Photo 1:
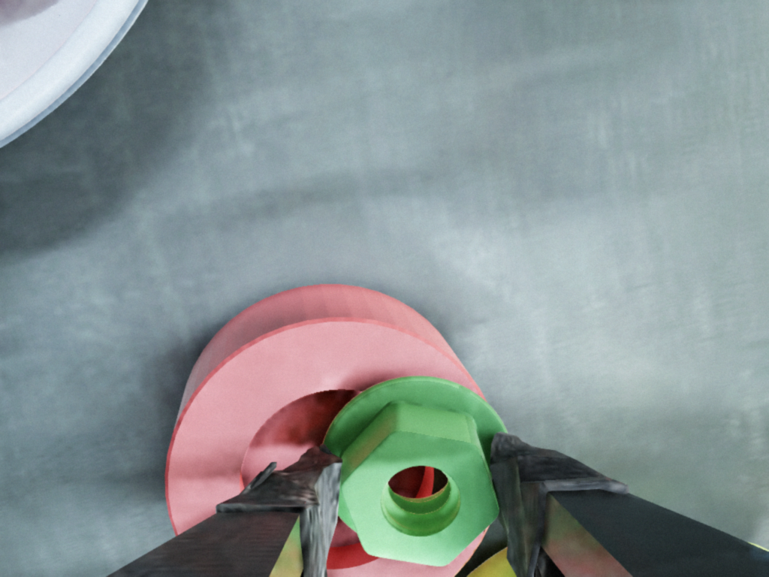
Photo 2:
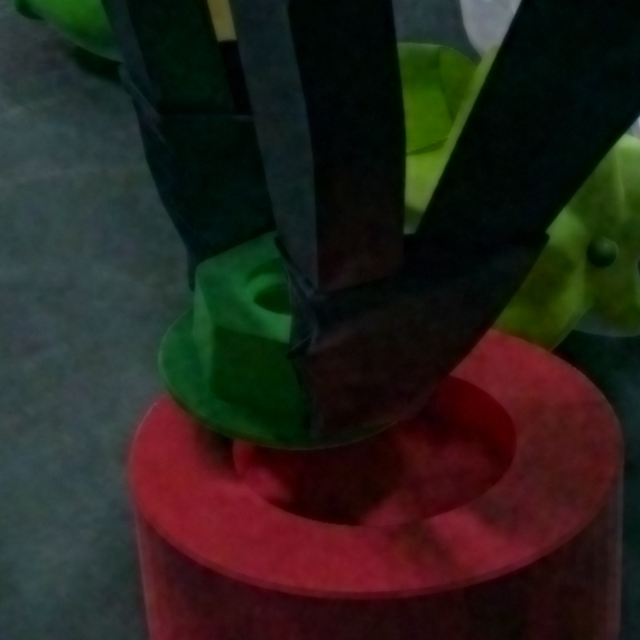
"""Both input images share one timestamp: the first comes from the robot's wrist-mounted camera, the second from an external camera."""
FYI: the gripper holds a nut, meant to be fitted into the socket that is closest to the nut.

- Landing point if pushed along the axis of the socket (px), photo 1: [411, 451]
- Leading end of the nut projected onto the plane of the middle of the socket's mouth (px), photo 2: [294, 399]
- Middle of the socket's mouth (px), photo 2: [374, 441]
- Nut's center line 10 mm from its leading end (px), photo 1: [419, 491]
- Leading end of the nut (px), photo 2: [291, 369]
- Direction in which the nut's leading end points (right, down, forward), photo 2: [-0.05, 0.80, 0.59]

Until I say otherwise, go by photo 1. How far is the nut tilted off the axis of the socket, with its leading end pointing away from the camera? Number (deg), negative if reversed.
-2.5

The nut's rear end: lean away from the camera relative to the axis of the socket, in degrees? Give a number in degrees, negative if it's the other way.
2.5
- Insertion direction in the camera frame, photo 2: [0.07, 0.85, 0.53]

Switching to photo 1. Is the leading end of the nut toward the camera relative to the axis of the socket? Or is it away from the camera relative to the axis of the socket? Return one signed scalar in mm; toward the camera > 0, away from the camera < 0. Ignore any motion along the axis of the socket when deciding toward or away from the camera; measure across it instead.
1.5

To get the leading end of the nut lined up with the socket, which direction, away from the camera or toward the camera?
Away
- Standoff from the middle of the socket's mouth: 4.6 mm
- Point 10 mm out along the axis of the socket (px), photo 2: [370, 374]
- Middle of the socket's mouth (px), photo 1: [338, 481]

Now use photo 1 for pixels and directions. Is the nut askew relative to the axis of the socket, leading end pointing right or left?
Right

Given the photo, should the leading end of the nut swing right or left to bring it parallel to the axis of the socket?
Left
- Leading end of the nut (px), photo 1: [416, 462]
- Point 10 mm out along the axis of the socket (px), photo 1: [342, 507]
